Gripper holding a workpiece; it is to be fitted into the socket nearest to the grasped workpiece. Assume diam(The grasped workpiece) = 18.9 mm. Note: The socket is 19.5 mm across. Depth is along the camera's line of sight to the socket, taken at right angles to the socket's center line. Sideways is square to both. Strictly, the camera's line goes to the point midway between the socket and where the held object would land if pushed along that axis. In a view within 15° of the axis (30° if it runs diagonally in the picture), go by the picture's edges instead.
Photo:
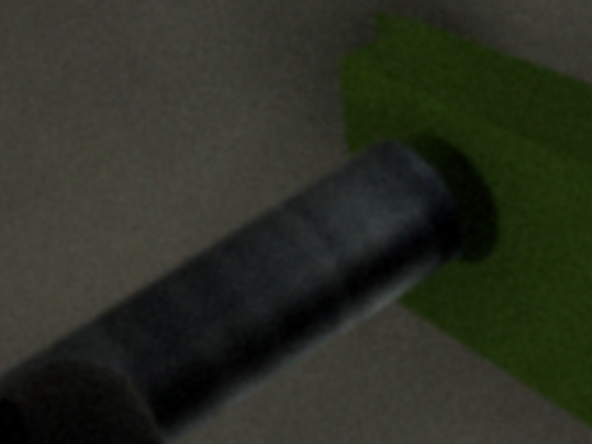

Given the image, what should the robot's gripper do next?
Swing the workpiece's back end 3° toward the top of the picture and 10° to the near side, pivoting on its leading end. Move the workpiece 1.9 mm toward the bottom of the picture and 2.3 mm to the far side. Then guide it straight in.
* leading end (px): x=427, y=191
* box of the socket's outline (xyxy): [396, 133, 497, 262]
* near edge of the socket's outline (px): x=482, y=177
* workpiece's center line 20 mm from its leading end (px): x=309, y=267
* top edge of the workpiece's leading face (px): x=391, y=137
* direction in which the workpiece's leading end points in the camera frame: [0.83, -0.46, 0.32]
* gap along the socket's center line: 3.5 mm
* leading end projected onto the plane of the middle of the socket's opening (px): x=446, y=181
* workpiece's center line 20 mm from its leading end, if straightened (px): x=314, y=255
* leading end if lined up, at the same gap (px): x=426, y=208
